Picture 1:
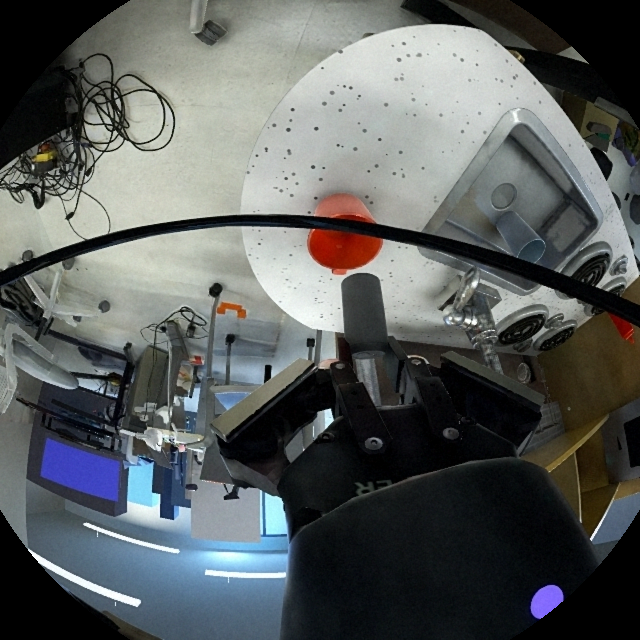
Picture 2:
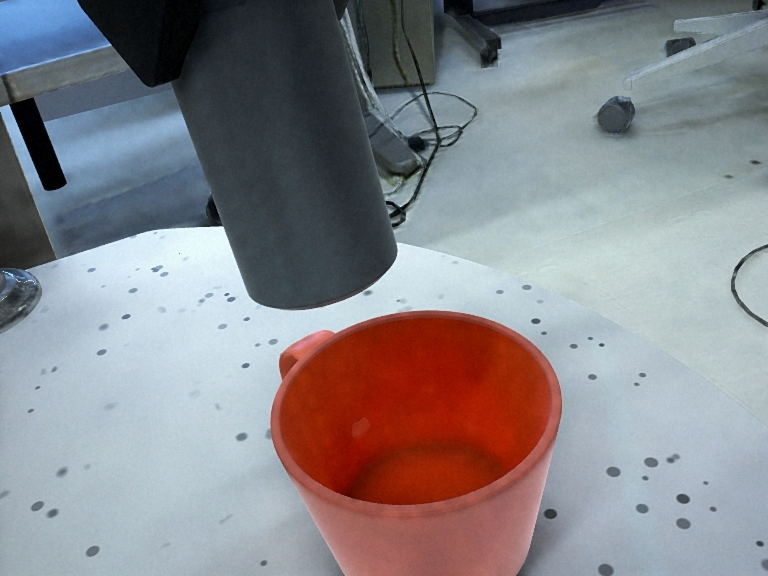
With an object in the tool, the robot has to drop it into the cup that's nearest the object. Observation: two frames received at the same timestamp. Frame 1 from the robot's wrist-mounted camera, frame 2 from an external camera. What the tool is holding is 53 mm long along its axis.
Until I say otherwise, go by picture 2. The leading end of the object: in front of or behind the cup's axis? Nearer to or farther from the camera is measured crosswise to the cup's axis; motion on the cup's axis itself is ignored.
Behind
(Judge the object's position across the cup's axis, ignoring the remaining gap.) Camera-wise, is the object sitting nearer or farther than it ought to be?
farther
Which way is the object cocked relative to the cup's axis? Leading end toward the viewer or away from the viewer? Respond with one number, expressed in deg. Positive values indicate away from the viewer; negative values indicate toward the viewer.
-9
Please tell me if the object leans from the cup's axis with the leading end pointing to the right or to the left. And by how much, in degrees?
Right, 6 deg
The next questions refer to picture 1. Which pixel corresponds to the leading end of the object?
(360, 281)
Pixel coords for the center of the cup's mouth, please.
(345, 244)
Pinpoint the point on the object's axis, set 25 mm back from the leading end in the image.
(363, 314)
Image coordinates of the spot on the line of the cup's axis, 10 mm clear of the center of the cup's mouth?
(347, 253)
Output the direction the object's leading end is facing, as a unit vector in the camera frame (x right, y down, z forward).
[-0.03, -0.92, 0.38]
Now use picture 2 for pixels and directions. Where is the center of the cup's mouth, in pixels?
(413, 395)
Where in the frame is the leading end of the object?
(325, 277)
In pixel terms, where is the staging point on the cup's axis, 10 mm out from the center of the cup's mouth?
(407, 356)
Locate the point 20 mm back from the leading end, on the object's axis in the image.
(292, 173)
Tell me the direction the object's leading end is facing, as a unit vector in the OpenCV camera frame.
[0.24, 0.87, 0.43]
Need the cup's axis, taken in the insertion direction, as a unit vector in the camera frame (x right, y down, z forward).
[0.12, 0.82, 0.56]
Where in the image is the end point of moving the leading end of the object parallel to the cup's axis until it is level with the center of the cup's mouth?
(349, 395)
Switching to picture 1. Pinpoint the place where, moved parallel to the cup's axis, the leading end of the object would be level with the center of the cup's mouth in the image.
(355, 254)
